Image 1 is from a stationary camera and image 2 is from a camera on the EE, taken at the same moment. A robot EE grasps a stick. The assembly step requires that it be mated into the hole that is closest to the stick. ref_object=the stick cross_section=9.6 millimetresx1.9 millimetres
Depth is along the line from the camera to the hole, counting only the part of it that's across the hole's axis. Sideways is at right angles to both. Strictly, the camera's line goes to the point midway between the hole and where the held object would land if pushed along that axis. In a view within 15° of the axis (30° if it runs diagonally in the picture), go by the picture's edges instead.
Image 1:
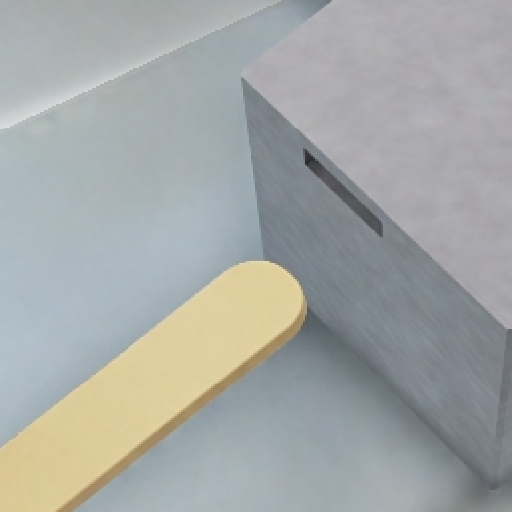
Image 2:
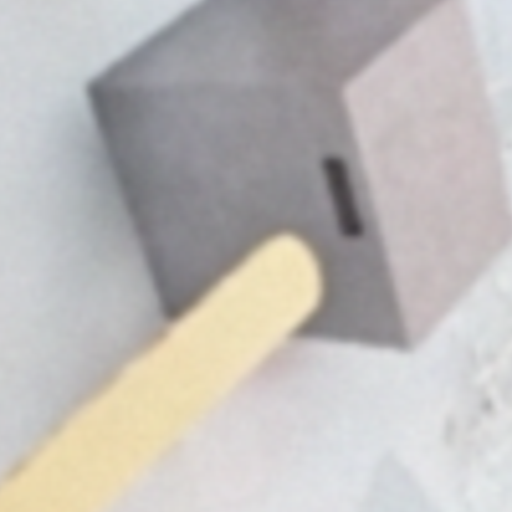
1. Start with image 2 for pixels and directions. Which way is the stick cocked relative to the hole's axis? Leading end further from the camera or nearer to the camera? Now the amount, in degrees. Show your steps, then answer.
Leading end at [306, 259]
30 mm back along its center line: [155, 400]
If it were straight, that would be at [160, 402]
The difference has a component of 2.0 px further from the camera
At about 5.45 px/mm, that's 2.0 / 5.45 = 0.4 mm
Its back end leans asin(0.4 / 30) = 1° that way, so its leading end points nearer to the camera
Answer: nearer, 1°
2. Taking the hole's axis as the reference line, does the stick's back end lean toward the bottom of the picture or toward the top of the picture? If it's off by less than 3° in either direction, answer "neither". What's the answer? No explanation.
neither
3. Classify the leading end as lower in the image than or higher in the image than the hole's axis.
lower
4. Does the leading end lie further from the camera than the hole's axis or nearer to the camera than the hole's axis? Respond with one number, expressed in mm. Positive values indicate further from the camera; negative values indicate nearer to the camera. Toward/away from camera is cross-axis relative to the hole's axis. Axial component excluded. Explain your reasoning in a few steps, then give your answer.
Image 2: leading end at [306, 259], hole at [342, 197]
Image 1: leading end at [290, 278], hole at [342, 193]
Let g be the gap along the axis, d the offset away from image 2's camera, and s the offset downward in image 2
s ≈ 2.4 mm
In image 2 it looks 8.3 mm out along the axis: 0.7 g + 0.71 d - 0.01 s = 8.3
In image 1 it looks 3.3 mm across the axis (down is positive): 0.88 d + 0.48 s = 3.3
Solving: g = 9.4 mm, d = 2.4 mm
Answer: +2.4
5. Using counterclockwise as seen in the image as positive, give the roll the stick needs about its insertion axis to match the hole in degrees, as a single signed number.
-14
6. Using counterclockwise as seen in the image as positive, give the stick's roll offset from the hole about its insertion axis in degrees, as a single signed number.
14
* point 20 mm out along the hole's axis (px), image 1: [179, 320]
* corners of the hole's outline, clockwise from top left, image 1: [303, 147], [381, 222], [382, 239], [304, 164]
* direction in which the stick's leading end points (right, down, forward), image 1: [0.79, -0.61, 0.08]
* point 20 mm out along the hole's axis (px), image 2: [253, 282]
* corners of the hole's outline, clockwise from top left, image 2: [319, 155], [343, 157], [365, 237], [342, 235]
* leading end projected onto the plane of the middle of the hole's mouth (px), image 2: [346, 221]
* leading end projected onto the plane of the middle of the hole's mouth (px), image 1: [366, 218]
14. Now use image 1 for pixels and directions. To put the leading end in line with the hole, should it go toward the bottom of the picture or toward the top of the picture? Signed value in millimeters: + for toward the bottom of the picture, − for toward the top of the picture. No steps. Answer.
-3.3
